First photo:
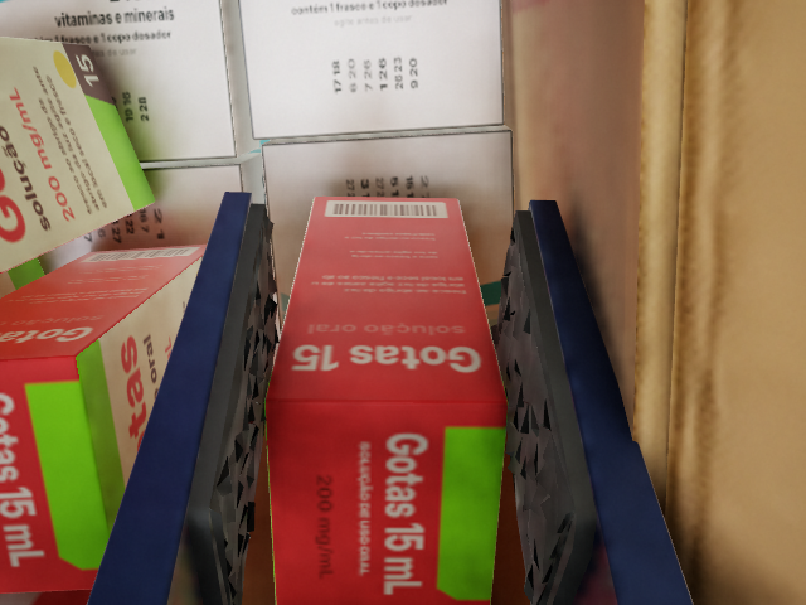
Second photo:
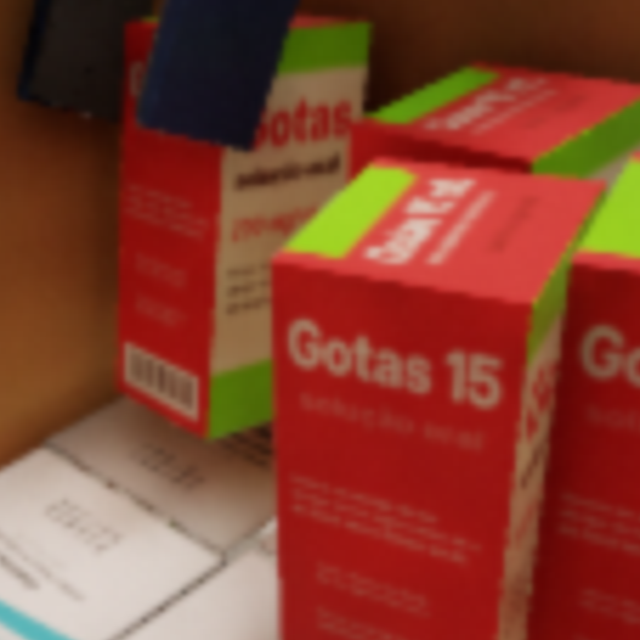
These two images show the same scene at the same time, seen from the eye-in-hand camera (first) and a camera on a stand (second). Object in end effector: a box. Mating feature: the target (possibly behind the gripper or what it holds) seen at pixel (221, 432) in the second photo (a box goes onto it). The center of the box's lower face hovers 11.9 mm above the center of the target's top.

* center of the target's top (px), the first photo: (393, 266)
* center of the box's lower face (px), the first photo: (385, 275)
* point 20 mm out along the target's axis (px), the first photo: (390, 285)
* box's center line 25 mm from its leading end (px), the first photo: (385, 322)
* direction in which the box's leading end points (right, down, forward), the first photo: [-0.02, -0.43, 0.90]
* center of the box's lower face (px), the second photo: (222, 395)
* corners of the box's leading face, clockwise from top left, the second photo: (114, 389), (235, 355), (333, 400), (206, 442)
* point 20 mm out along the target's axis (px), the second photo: (217, 363)
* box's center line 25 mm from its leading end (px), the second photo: (228, 297)
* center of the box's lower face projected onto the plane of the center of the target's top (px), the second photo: (224, 435)
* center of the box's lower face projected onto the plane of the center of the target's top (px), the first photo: (387, 264)
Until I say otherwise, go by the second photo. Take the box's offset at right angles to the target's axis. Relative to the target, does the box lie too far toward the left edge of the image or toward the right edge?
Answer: It lies too far toward the right edge.
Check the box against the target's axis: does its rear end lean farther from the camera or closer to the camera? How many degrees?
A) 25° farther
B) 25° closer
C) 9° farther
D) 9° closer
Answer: C
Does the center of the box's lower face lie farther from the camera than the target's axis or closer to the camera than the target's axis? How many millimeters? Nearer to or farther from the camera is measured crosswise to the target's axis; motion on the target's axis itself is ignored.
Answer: 1.4 mm closer
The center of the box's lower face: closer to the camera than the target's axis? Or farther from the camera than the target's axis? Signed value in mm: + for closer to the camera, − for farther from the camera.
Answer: 1.4
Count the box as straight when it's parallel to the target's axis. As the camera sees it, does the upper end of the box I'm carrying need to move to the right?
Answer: No
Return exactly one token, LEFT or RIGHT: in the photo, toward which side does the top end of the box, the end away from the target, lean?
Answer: RIGHT
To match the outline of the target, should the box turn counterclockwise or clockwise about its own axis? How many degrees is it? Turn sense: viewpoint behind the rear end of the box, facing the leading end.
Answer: 5° counterclockwise
